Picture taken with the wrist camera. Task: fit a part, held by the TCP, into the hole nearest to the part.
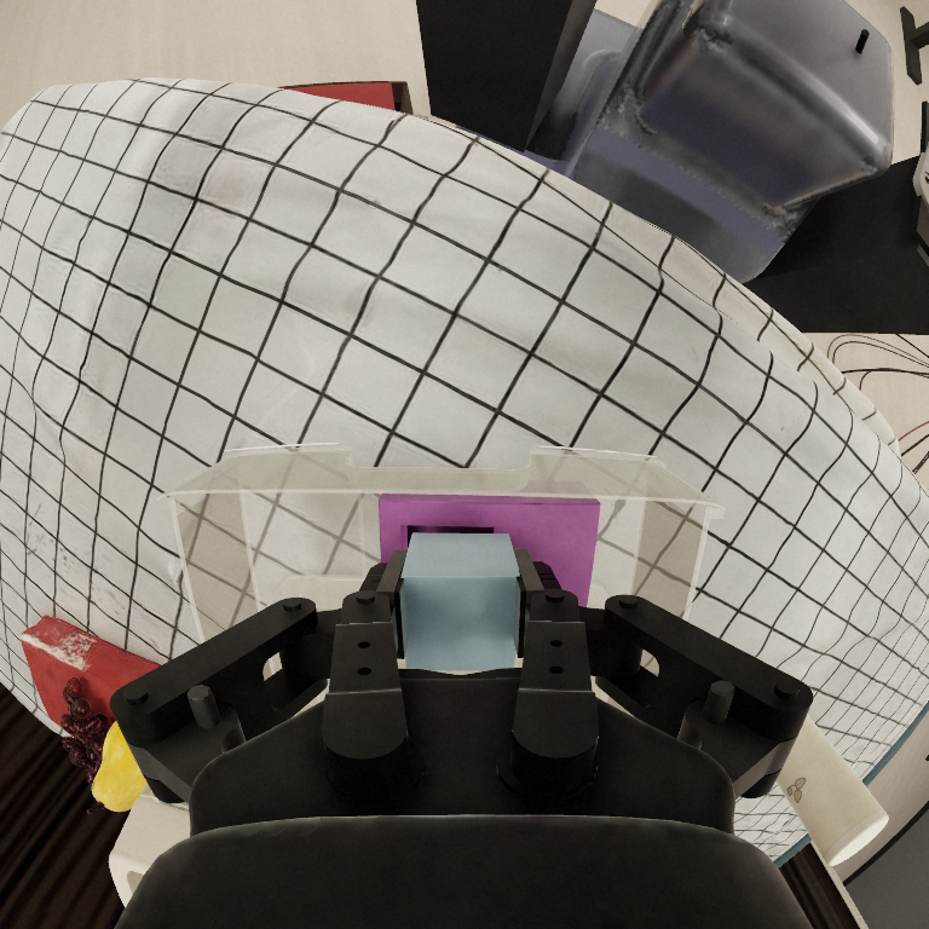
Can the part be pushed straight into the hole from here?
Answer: Not yet. Shift the part 4.3 mm left. Then slide it straight in.
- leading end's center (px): [460, 576]
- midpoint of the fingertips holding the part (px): [460, 582]
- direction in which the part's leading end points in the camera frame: [-0.01, -0.22, 0.97]
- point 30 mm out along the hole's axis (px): [446, 611]
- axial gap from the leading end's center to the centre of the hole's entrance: 5.1 mm
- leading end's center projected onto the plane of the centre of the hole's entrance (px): [460, 569]
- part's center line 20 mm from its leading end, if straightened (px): [460, 603]
